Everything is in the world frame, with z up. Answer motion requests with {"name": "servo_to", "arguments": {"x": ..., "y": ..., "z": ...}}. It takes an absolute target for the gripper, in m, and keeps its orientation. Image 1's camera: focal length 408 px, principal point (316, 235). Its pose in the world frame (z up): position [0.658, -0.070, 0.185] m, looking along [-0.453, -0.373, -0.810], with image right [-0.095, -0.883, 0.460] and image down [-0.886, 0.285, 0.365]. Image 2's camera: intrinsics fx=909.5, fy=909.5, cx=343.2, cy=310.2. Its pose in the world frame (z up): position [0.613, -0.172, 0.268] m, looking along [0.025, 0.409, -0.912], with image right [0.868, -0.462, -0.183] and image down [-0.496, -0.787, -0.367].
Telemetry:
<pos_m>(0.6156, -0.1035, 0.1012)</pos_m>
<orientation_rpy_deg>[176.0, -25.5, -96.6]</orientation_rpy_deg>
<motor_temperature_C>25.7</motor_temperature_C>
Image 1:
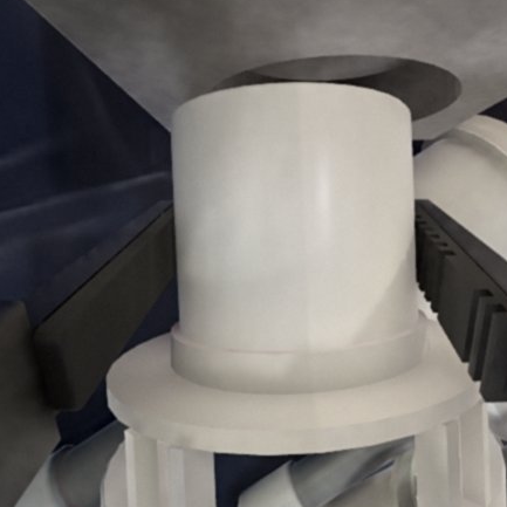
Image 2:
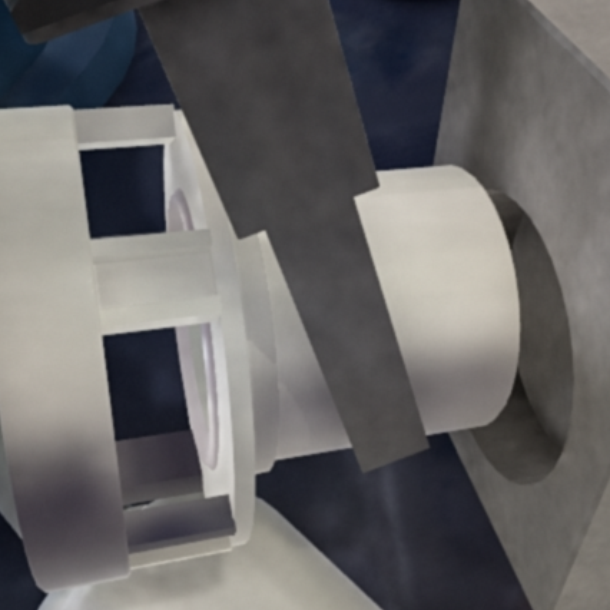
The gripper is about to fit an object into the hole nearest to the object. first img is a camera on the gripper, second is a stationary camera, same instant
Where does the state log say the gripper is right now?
(0.6156, -0.1035, 0.1012)
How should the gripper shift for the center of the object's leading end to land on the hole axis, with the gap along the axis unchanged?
{"name": "servo_to", "arguments": {"x": 0.6132, "y": -0.1133, "z": 0.1019}}
